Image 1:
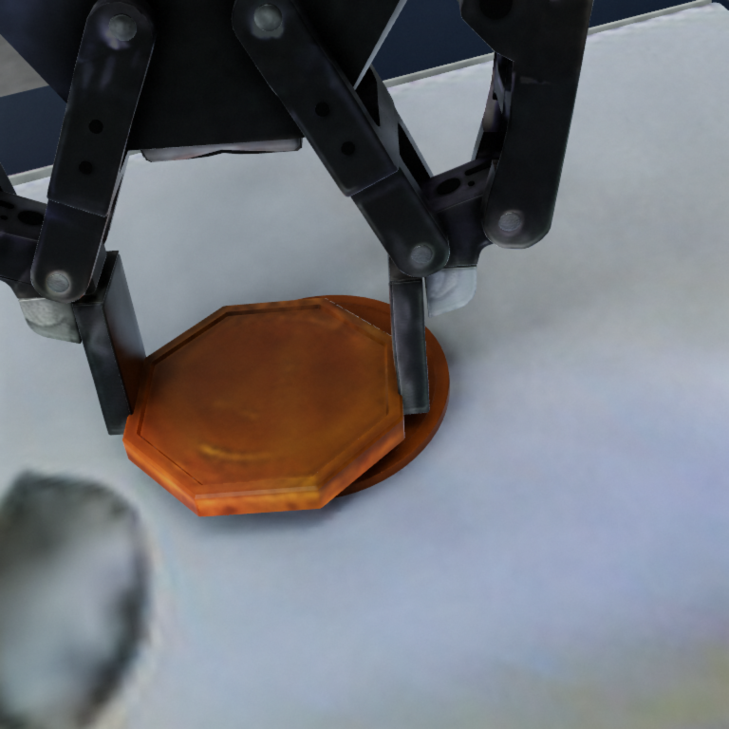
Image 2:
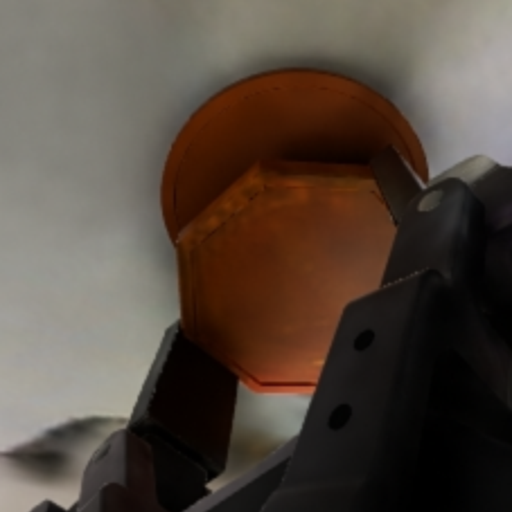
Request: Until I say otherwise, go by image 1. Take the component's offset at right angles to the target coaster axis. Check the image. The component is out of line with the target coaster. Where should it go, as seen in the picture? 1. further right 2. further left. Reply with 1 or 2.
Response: 1
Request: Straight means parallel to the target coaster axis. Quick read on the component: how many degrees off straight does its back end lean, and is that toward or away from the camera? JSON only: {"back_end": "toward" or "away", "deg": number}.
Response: {"back_end": "away", "deg": 4}
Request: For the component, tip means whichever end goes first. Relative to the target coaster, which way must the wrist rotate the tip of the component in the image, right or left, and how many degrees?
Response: Right, 4 degrees
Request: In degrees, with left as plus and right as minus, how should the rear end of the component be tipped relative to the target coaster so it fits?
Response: +4°
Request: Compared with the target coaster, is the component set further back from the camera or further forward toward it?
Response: Further forward
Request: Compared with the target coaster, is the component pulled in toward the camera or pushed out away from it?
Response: Pulled in
